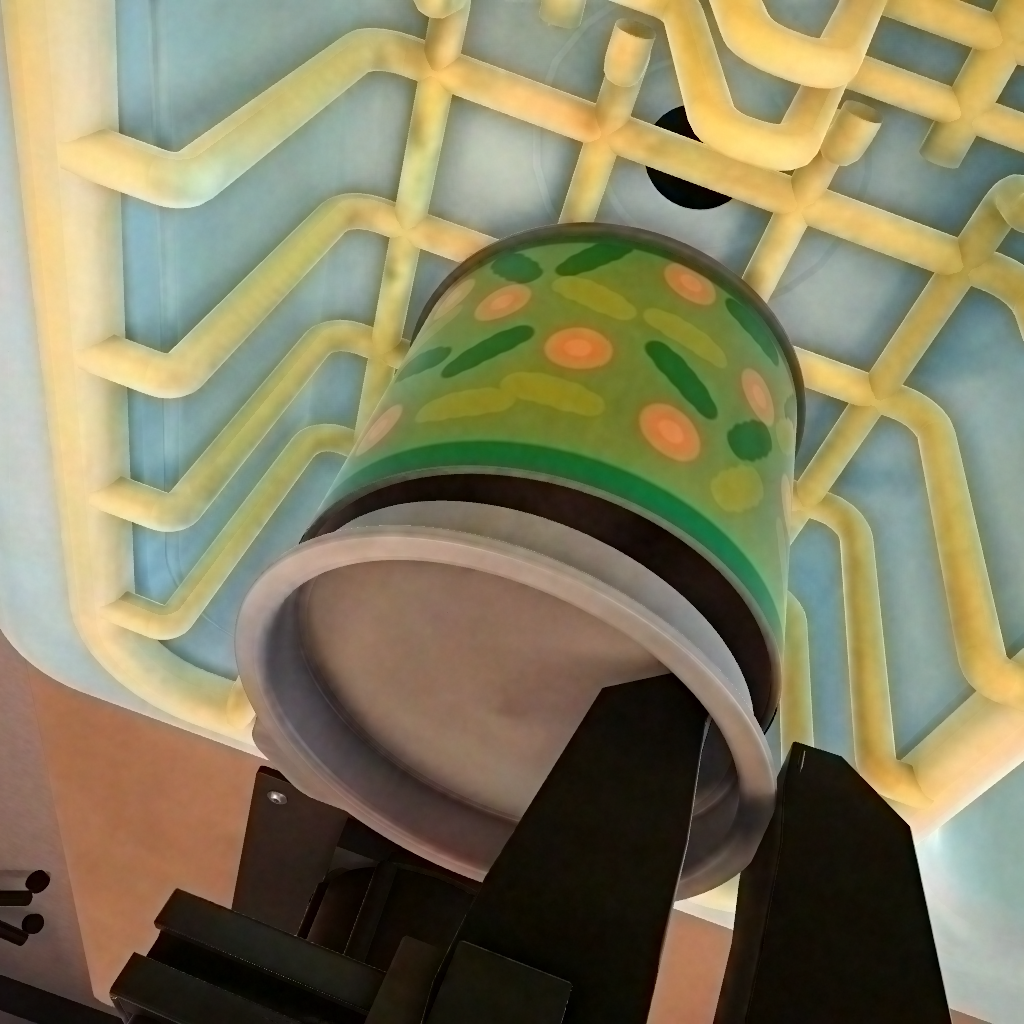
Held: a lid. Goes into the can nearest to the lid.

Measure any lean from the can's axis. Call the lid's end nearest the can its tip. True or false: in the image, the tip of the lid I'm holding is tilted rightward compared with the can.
True
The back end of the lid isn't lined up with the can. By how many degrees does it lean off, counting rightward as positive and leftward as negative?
-5°
